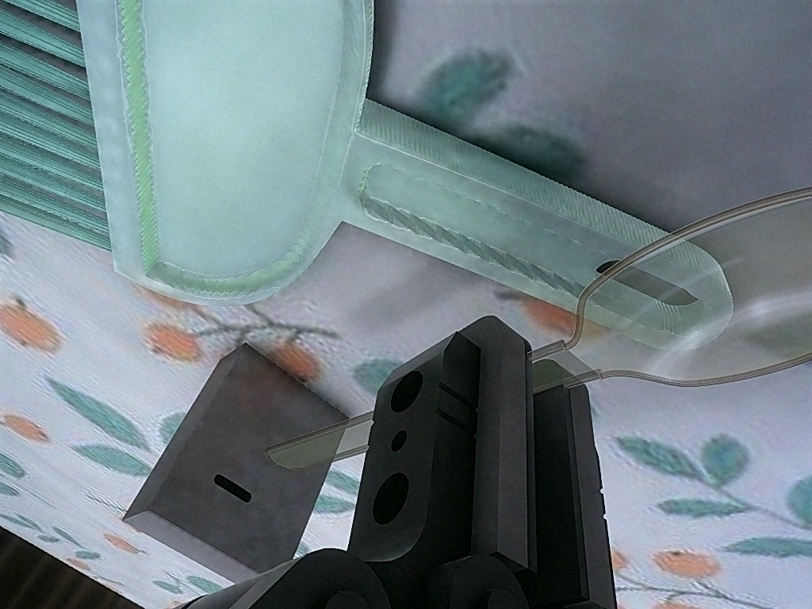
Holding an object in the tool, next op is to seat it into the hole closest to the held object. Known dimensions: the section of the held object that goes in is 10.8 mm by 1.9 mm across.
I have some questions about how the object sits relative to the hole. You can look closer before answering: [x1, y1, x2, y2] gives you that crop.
[180, 360, 400, 580]
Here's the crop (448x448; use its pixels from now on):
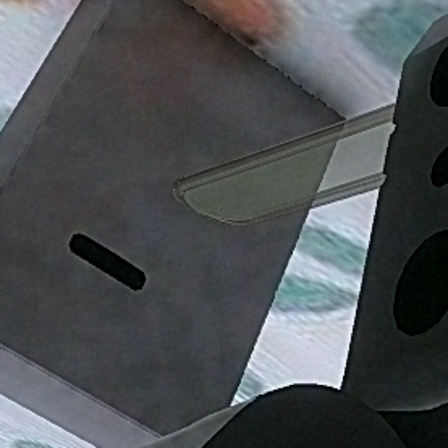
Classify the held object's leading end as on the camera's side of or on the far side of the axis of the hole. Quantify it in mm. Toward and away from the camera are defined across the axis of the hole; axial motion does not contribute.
Camera's side, 1 mm
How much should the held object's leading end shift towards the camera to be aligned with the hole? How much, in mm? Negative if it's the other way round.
-1
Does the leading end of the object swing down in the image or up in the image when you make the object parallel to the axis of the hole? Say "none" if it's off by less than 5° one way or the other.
none
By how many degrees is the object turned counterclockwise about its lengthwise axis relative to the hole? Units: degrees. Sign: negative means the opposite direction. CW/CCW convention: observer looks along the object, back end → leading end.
6.3
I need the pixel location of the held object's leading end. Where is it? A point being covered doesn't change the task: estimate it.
[196, 209]
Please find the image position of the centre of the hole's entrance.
[108, 261]
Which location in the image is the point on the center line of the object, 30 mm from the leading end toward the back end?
[349, 154]
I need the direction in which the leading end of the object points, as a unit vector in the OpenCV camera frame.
[-0.65, 0.35, 0.68]
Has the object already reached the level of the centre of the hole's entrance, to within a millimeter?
No
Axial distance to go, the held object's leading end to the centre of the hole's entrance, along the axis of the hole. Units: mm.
26 mm
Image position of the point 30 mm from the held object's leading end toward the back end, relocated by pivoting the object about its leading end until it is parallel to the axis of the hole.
[349, 149]
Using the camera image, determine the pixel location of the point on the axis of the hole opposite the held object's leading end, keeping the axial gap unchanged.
[213, 223]
